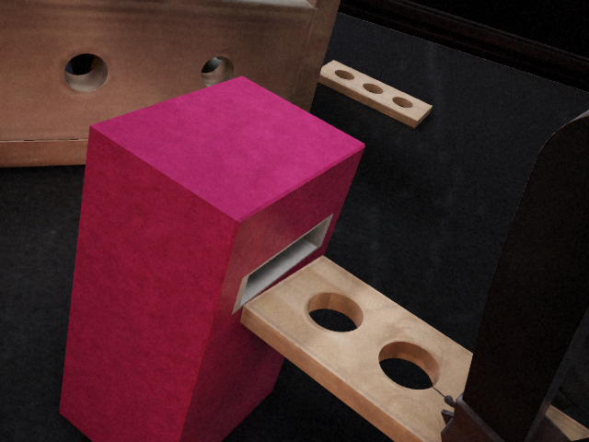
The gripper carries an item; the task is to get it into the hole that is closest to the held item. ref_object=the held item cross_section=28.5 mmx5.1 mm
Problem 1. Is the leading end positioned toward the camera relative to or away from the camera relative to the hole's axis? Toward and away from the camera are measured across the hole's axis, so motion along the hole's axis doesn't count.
away
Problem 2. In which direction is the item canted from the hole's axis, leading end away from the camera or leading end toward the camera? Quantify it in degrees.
away, 7.8°
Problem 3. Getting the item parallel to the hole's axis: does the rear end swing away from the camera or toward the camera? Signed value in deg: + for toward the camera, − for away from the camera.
-7.8
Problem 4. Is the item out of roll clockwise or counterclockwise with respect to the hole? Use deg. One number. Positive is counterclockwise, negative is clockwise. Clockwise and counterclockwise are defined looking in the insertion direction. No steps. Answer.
+2.2
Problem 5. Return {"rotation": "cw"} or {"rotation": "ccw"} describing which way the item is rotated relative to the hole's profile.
{"rotation": "ccw"}
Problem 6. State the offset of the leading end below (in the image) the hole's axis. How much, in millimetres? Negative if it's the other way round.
+5.4
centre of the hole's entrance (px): [286, 260]
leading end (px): [283, 286]
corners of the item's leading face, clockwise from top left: [241, 304], [322, 254], [318, 271], [238, 321]
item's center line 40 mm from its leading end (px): [429, 390]
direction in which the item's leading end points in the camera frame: [-0.75, -0.48, 0.45]
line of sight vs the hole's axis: 72.2°
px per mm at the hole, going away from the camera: 1.3
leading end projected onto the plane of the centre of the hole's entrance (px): [276, 282]
